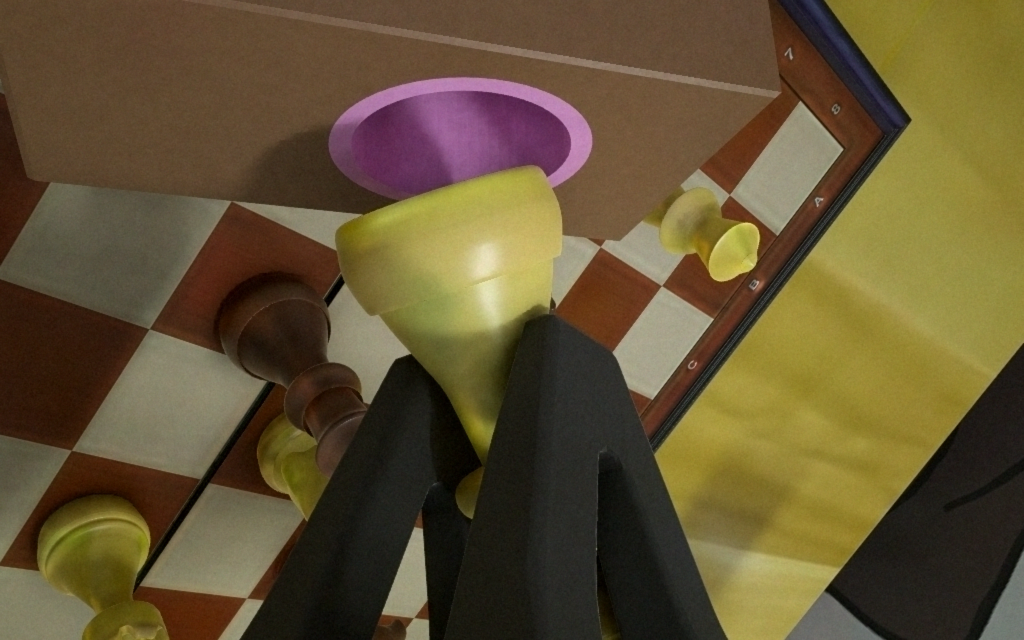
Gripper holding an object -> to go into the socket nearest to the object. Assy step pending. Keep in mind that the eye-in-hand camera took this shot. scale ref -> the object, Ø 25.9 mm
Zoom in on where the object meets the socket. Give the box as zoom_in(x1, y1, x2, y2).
zoom_in(60, 20, 630, 590)
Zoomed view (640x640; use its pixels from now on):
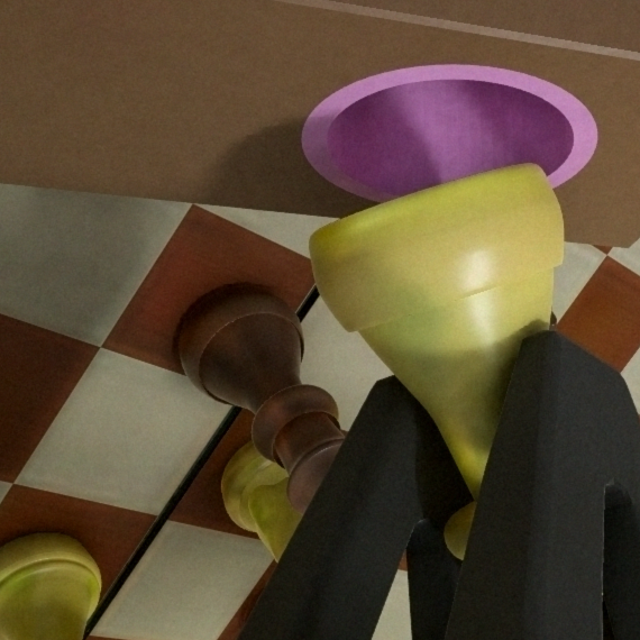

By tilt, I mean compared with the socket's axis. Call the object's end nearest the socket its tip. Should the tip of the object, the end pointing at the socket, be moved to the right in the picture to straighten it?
Yes

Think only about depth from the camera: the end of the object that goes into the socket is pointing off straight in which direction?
Toward the camera

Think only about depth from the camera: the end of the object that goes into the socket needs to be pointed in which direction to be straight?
Away from the camera

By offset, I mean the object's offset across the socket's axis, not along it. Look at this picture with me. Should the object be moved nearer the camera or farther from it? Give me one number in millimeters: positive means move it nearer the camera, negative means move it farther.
-4.2 mm

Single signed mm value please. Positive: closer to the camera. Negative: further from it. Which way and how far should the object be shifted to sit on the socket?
-4.2

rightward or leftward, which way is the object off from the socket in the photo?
leftward

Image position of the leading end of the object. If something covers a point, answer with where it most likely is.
(423, 199)

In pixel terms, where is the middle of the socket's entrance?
(450, 146)

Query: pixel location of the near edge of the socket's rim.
(450, 79)

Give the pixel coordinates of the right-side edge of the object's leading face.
(540, 162)

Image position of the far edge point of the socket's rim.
(450, 200)

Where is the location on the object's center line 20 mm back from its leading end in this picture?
(484, 386)

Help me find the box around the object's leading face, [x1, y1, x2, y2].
[305, 160, 540, 237]

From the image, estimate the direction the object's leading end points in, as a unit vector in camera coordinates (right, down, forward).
[-0.31, -0.95, -0.07]

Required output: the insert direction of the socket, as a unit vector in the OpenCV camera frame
[-0.04, -0.95, 0.32]

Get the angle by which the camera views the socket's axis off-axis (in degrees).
61 deg

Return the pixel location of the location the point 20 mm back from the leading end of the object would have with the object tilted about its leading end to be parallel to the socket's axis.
(426, 389)

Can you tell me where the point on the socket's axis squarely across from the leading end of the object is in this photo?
(452, 216)

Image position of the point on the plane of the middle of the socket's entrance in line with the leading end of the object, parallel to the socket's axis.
(422, 127)
